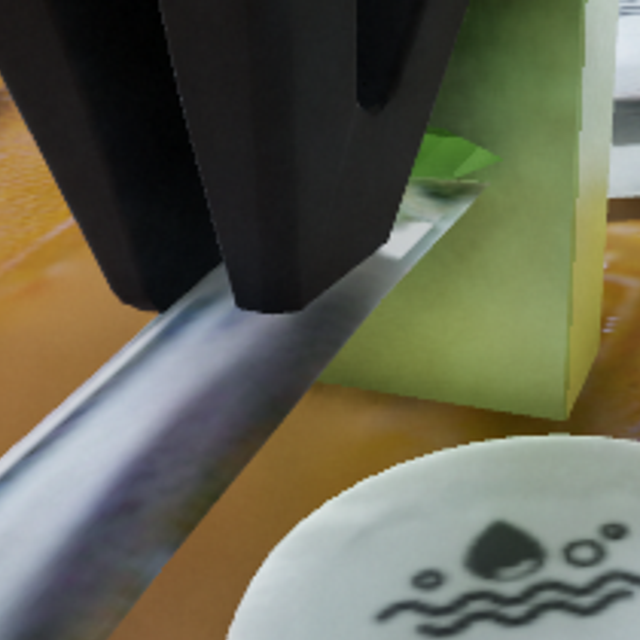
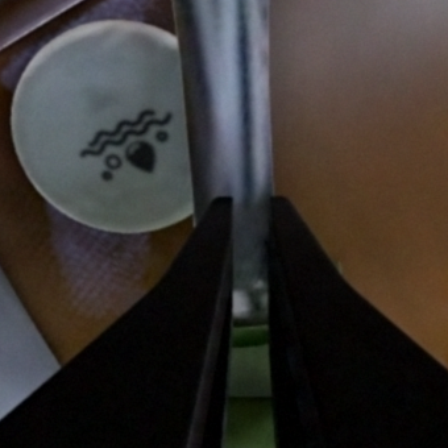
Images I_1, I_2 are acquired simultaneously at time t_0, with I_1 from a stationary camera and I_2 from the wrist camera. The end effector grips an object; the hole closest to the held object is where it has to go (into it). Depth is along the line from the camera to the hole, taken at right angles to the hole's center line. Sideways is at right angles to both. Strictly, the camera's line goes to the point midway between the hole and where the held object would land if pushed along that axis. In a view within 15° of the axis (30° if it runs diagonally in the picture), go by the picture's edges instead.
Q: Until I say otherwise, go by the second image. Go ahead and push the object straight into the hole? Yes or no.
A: No. Shift the object 2.1 mm toward the viewer. Then guide it straight in.
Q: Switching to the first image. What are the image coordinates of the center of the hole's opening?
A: (401, 151)
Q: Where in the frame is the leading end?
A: (399, 173)
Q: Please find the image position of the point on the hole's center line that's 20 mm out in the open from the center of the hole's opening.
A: (302, 245)
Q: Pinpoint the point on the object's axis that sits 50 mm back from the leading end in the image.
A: (63, 518)
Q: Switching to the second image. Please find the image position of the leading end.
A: (242, 330)
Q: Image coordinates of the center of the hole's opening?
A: (241, 338)
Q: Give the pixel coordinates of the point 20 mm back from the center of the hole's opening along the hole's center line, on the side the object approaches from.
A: (235, 249)
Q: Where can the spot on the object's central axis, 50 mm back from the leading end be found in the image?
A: (226, 77)
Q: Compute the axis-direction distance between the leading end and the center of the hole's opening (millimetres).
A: 0.2 mm
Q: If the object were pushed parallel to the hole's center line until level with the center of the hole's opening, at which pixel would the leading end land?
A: (242, 331)
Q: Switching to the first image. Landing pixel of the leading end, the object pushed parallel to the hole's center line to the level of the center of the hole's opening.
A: (399, 173)
